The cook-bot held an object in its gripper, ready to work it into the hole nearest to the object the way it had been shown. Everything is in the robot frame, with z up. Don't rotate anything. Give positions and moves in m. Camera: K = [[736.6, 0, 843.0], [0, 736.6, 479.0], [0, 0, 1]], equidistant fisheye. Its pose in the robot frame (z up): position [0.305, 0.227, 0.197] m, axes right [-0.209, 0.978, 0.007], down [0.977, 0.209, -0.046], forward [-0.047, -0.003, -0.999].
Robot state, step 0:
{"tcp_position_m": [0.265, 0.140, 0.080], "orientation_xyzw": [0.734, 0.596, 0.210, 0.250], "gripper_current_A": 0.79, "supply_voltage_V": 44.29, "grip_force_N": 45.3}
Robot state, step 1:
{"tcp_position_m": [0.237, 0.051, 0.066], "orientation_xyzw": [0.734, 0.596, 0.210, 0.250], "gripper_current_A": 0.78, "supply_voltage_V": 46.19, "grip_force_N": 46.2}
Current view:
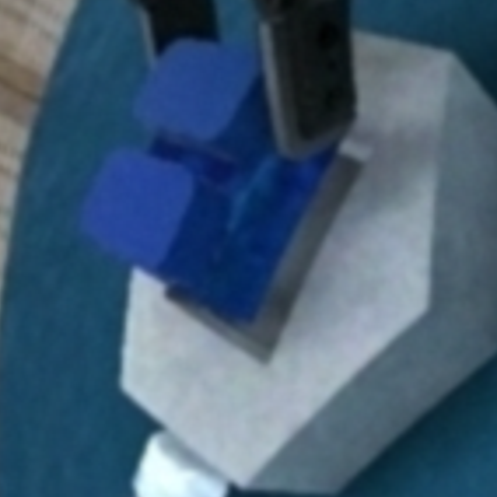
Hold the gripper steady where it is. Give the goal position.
[0.237, 0.051, 0.066]
